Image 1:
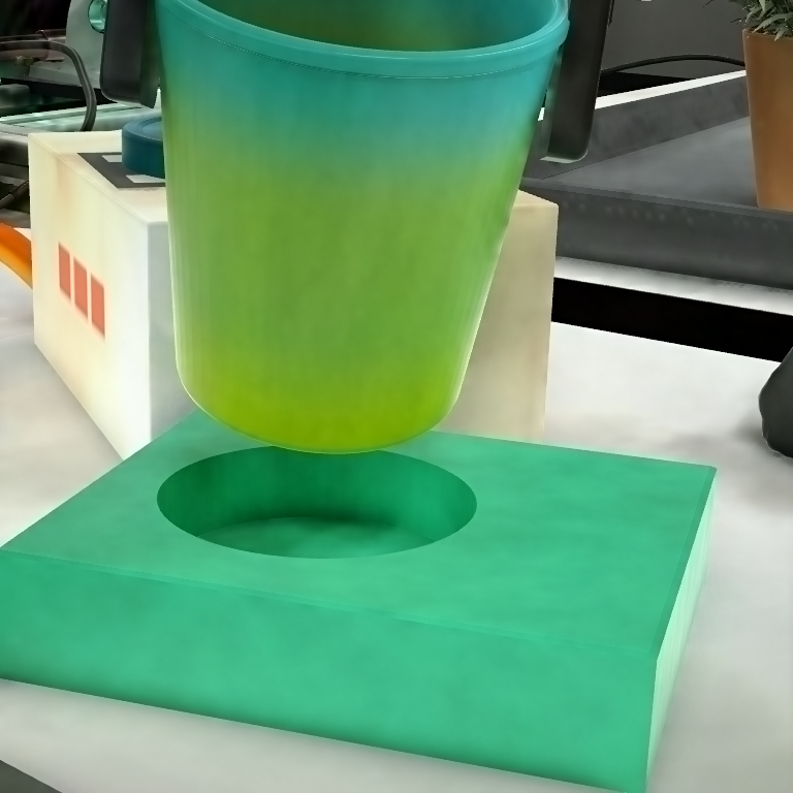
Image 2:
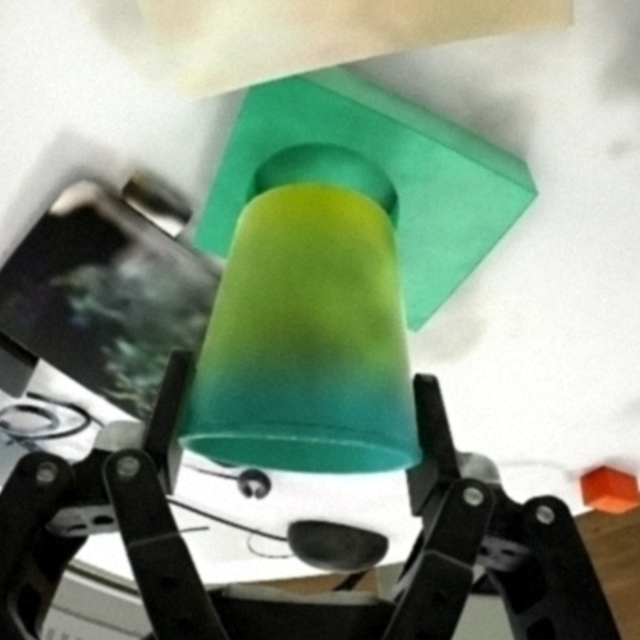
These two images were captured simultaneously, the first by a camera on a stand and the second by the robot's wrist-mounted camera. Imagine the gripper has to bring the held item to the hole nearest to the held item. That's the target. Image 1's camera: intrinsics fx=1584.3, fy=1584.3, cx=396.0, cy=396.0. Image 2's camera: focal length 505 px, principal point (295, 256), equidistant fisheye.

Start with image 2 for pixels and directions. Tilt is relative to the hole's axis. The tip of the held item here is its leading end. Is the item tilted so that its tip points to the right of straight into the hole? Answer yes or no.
no

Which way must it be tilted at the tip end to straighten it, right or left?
right

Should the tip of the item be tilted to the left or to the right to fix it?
The tip should be tilted to the right.

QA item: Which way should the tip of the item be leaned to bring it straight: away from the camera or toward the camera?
The tip should be leaned 16° away from the camera.

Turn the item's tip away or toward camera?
away

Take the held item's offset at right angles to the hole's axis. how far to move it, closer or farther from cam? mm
farther, 7.3 mm

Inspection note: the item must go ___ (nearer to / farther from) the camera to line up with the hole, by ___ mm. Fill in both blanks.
Farther from, 7.3 mm

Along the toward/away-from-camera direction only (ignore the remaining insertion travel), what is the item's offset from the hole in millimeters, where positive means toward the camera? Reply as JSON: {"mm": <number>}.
{"mm": 7.3}
